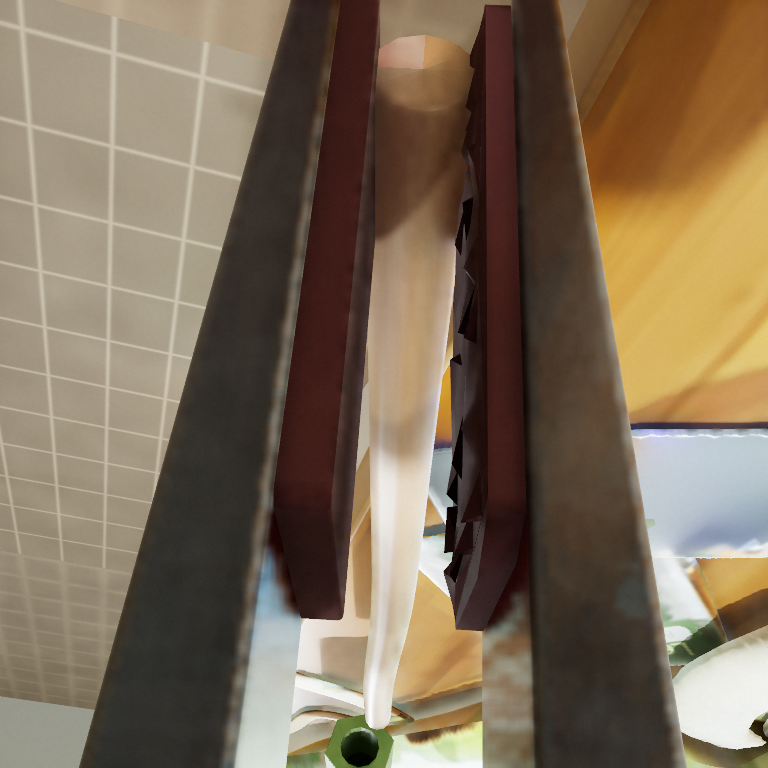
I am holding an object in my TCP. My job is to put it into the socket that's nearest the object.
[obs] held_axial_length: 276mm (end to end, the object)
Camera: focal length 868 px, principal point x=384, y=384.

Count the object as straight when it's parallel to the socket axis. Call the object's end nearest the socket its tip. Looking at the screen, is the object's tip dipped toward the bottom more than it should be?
No
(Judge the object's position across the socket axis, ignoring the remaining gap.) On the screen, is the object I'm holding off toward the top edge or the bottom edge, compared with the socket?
top
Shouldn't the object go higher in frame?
No
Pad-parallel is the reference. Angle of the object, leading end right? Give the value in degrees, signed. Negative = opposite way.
-1
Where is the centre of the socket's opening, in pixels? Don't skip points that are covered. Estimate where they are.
x=359, y=746
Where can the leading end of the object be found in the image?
x=377, y=716
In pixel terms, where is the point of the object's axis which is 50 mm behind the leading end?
x=379, y=685
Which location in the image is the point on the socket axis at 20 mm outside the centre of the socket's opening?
x=359, y=732
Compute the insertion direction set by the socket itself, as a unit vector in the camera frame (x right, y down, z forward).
[-0.02, 0.59, 0.80]
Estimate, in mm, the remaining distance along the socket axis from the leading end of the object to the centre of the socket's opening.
Unclear from nearly end-on: roughly 0 to 36 mm. A look from the side would settle it.
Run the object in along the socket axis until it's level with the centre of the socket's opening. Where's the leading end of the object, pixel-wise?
x=376, y=733
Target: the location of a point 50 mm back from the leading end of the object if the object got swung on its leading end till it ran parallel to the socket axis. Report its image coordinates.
x=380, y=669
